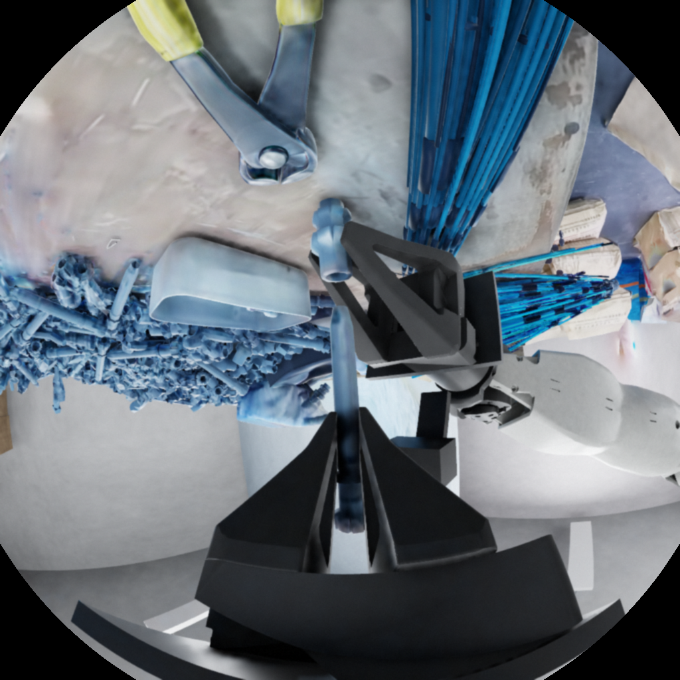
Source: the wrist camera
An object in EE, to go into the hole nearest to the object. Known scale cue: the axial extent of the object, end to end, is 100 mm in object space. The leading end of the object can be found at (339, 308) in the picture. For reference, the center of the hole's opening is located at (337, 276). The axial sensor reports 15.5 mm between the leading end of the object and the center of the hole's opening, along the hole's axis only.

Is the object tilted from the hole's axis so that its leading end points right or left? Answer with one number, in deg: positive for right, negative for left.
1.5

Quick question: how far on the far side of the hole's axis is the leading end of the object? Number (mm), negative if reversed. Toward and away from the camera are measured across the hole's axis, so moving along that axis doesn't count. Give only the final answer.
-0.5

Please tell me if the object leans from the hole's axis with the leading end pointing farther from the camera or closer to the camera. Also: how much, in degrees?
3.7° farther

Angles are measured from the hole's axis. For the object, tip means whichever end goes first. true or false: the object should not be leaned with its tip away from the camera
true
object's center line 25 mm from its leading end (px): (343, 362)
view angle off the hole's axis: 68.0°
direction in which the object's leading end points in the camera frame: [-0.07, -0.97, 0.21]
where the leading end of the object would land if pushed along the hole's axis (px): (336, 276)
